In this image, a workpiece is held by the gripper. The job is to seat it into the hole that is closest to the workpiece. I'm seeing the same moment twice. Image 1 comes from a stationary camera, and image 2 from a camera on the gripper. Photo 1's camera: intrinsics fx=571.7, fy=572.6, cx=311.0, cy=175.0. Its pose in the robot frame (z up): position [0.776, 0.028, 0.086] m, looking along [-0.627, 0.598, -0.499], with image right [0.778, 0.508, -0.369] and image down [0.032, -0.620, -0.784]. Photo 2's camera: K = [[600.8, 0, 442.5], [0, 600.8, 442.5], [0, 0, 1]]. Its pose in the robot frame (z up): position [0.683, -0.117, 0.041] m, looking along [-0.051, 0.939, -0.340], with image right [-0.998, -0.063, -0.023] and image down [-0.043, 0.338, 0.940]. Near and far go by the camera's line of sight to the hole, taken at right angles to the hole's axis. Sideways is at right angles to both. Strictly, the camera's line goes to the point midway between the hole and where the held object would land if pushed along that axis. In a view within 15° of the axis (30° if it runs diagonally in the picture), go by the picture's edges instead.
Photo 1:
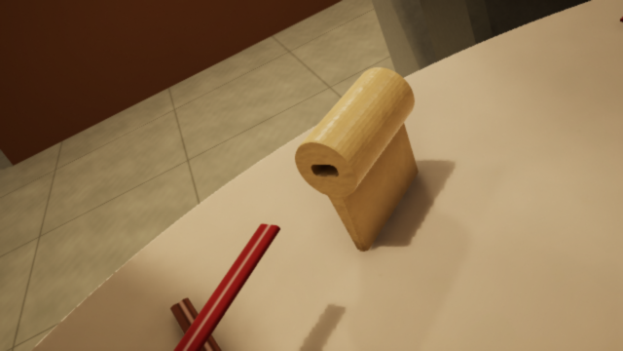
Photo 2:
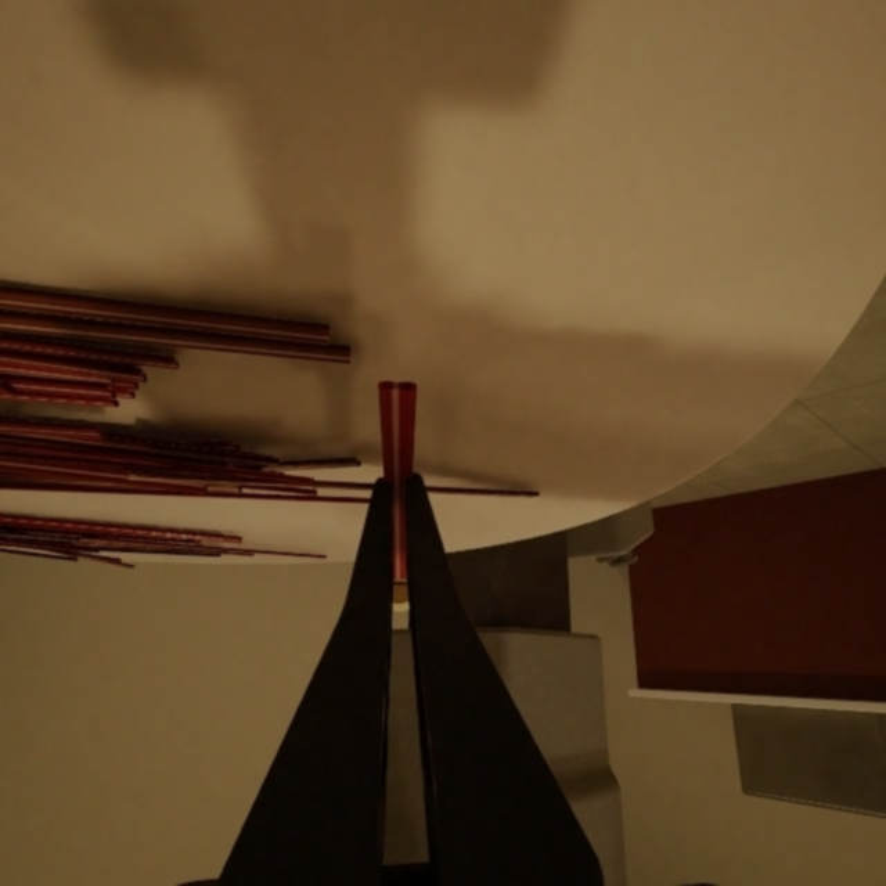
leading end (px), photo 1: (270, 226)
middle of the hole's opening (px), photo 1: (324, 170)
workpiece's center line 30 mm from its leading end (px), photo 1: (195, 337)
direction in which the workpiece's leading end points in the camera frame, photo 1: [0.47, -0.70, 0.54]
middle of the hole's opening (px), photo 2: (398, 579)
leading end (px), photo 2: (399, 576)
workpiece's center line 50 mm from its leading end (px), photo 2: (398, 533)
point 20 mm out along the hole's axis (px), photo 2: (398, 572)
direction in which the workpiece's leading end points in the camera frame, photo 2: [-0.06, 0.43, 0.90]
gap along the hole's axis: 23.5 mm
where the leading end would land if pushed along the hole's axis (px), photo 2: (399, 584)
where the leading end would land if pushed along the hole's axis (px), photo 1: (320, 164)
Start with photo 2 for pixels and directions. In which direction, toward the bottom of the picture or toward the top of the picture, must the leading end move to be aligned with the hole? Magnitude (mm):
up, 1.9 mm
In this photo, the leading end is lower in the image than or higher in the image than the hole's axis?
lower
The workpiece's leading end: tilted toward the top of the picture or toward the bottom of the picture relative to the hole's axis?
down
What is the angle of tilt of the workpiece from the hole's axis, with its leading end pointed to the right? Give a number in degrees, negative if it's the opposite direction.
0
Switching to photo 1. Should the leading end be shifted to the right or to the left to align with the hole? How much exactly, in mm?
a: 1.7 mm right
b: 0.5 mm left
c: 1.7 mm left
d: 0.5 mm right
a
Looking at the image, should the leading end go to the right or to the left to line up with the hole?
right
